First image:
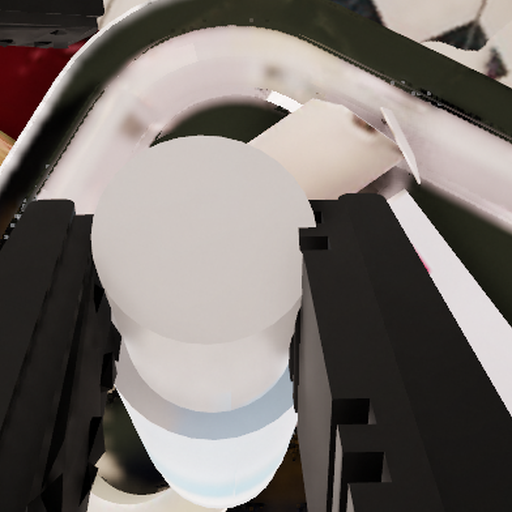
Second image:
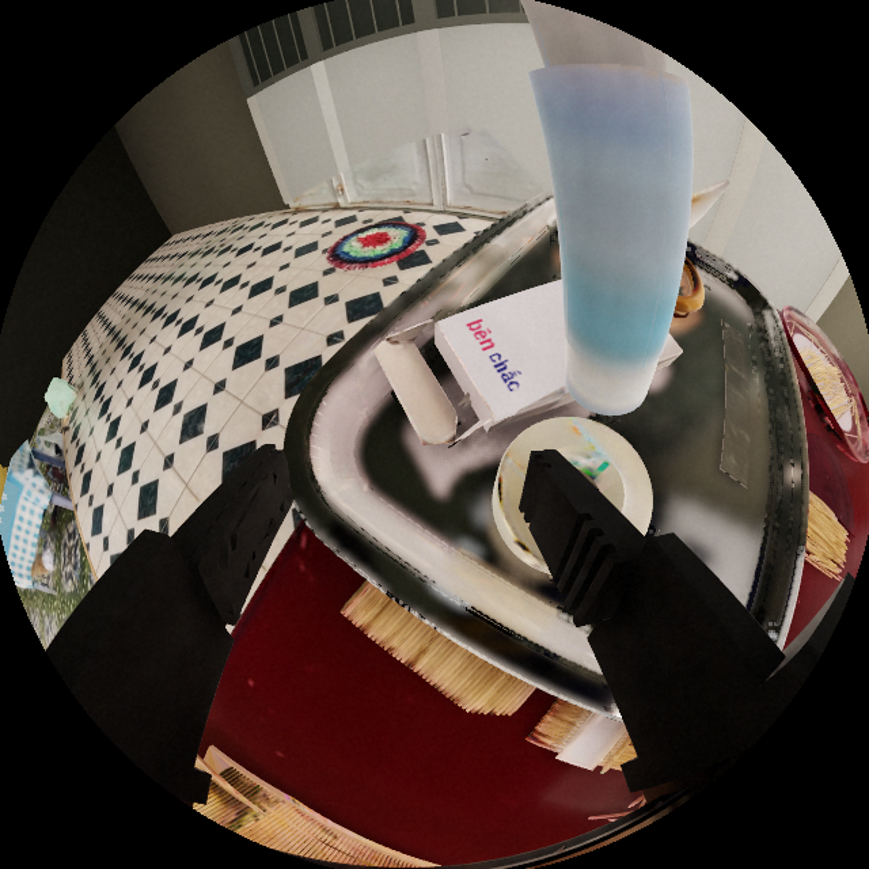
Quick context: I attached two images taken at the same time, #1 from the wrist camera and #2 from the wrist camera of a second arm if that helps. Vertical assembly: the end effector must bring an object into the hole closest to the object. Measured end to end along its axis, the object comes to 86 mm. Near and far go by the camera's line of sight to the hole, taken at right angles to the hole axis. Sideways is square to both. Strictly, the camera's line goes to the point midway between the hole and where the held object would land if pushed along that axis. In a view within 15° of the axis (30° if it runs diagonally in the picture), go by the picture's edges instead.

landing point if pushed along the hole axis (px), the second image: (577, 429)
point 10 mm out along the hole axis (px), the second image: (594, 477)
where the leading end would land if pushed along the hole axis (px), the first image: (227, 433)
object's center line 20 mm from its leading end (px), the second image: (617, 311)
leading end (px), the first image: (217, 440)
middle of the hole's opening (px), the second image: (581, 489)
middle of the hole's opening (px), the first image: (130, 429)
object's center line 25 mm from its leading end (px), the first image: (214, 408)
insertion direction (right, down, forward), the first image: [0.08, 0.22, 0.97]
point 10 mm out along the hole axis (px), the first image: (120, 432)
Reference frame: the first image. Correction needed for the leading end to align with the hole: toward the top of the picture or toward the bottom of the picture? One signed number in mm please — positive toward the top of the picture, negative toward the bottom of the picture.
1
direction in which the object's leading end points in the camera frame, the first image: [0.01, 0.43, 0.90]
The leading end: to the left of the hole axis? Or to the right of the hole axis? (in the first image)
right
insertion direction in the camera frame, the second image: [0.10, 0.46, 0.88]
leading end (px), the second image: (607, 378)
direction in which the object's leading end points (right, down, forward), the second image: [0.31, 0.51, 0.80]
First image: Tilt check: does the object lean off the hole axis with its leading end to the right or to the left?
left
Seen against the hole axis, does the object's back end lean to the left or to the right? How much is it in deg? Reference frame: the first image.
right, 4°
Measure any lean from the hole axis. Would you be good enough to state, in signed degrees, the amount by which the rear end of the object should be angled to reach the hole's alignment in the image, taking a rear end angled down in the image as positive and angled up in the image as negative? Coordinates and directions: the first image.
+13°
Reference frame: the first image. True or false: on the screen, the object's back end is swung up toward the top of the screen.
True
